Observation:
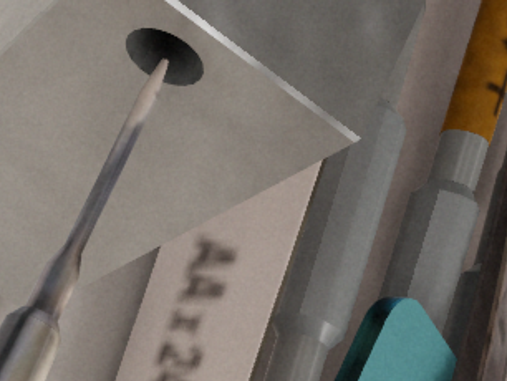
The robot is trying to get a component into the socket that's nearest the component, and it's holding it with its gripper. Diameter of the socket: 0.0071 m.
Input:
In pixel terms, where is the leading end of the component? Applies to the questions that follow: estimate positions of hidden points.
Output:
[165, 61]
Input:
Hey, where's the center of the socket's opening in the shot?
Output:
[164, 57]
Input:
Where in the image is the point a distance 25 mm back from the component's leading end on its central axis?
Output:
[40, 314]
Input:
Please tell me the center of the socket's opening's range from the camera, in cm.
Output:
14.7 cm
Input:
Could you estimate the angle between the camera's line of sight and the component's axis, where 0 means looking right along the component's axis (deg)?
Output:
59°
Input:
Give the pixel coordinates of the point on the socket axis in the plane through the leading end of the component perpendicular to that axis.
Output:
[157, 70]
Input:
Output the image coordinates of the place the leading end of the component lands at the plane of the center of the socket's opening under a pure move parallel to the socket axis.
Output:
[171, 47]
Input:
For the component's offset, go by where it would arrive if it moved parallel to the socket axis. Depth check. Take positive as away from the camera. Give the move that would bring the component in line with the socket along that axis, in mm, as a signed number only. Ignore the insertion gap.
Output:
+1.8
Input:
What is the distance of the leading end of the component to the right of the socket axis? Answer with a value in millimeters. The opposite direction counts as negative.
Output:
0.2
